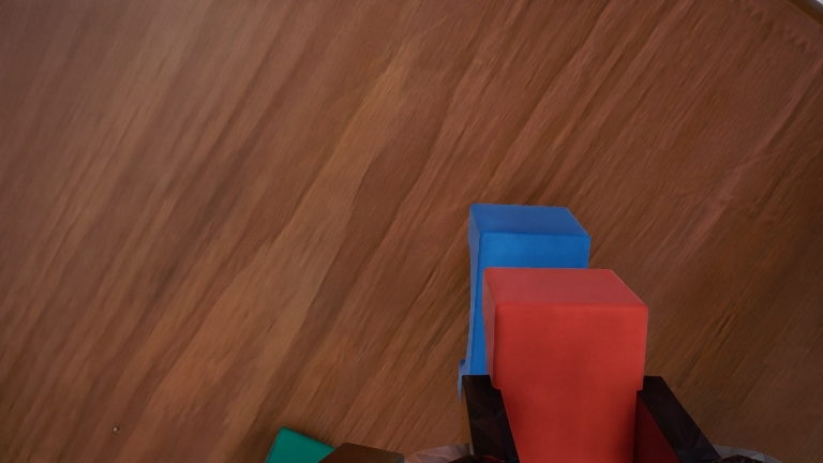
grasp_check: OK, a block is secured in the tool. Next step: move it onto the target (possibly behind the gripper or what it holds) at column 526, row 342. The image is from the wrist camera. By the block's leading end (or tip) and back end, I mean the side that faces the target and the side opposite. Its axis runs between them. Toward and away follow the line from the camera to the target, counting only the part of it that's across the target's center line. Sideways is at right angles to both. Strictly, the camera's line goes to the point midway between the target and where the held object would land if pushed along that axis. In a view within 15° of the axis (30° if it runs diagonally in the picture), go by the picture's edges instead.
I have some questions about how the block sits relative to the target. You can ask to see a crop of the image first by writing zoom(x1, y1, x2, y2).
zoom(340, 53, 750, 463)
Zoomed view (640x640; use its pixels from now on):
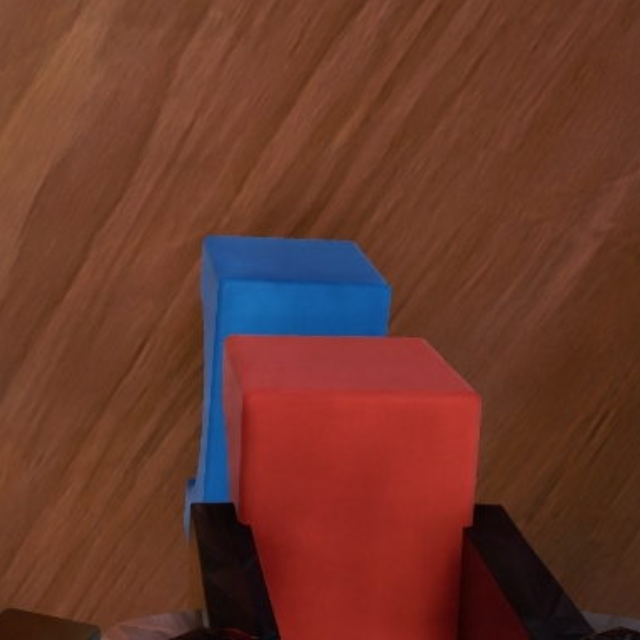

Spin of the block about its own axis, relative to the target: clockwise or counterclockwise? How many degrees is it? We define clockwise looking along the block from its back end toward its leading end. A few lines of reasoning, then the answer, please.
Across its leading end, its midline runs from (216, 527) to (413, 530)
Matched to the target, that would run from (217, 524) to (413, 532)
So it's rolled about 2° counterclockwise
=> Counterclockwise, 2°

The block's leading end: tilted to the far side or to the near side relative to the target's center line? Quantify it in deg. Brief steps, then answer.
If it were straight, the block would be seen about 30° from end-on
It's seen about 24° from end-on
Its back end leans 30 - 24 = 6° to the near side, so its leading end points to the far side
=> Far side, 6°

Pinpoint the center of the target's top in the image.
(291, 452)

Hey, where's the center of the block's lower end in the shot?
(315, 528)

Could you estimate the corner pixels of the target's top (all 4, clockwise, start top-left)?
(218, 279), (395, 285), (358, 610), (196, 606)

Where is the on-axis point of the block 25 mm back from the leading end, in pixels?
(344, 604)

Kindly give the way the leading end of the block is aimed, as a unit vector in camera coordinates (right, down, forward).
[0.01, -0.20, 0.98]

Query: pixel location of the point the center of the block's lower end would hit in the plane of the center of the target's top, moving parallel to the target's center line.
(287, 454)

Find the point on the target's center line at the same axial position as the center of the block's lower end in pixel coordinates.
(320, 526)
